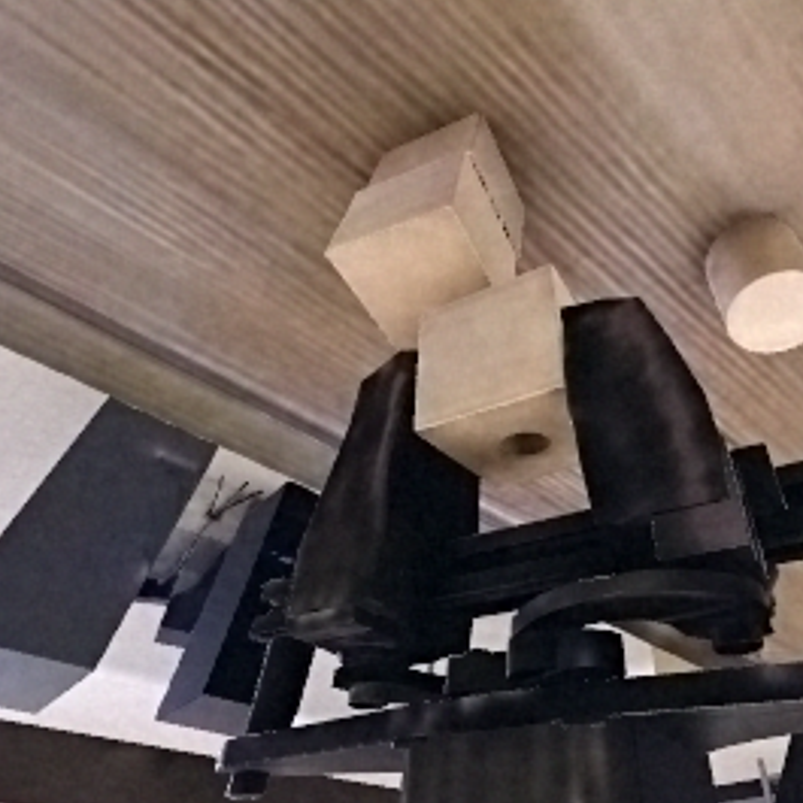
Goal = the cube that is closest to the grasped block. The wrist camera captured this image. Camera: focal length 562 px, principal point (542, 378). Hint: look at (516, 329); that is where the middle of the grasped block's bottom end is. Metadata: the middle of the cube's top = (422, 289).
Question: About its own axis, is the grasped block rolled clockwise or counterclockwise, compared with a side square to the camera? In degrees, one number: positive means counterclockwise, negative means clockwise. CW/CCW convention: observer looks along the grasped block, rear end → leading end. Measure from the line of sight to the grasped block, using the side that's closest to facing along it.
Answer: +24

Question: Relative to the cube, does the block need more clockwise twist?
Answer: Yes.

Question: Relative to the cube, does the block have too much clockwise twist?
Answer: No.

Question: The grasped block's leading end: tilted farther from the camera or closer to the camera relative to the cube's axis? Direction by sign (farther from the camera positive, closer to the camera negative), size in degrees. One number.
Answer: -11

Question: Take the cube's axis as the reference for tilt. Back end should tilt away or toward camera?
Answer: toward

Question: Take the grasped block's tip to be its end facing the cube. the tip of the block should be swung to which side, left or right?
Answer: right

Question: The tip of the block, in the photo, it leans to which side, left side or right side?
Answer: left
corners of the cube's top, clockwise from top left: (321, 253), (450, 204), (513, 322), (400, 357)
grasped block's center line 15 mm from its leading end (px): (520, 389)
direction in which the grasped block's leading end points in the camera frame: [-0.08, -0.83, 0.55]
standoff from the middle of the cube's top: 7.1 mm
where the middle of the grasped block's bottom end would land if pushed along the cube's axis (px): (517, 309)
